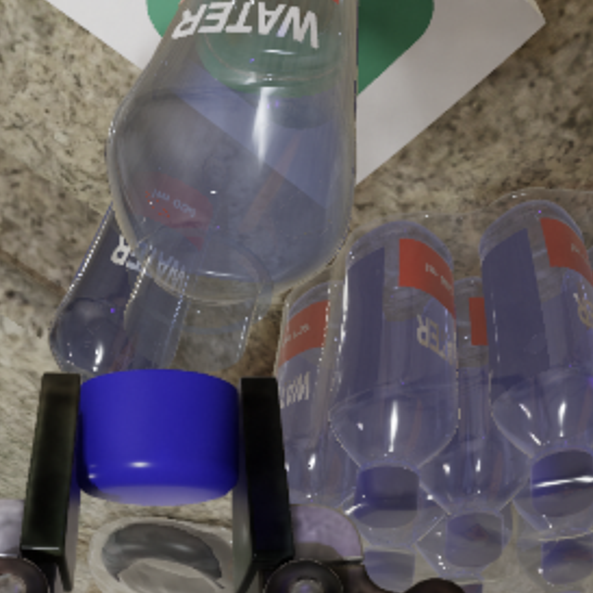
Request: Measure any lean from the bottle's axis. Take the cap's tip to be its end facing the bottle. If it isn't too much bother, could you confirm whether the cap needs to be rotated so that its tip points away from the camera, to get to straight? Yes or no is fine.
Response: Yes

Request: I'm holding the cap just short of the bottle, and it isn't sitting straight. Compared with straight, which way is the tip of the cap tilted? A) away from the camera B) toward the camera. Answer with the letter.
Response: B

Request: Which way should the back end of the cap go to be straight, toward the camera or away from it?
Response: Toward the camera, by 13°.

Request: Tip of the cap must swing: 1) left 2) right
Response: 2

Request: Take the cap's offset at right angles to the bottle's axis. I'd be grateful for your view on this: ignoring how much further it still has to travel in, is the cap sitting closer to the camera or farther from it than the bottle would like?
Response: farther

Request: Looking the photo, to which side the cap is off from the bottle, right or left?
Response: Left
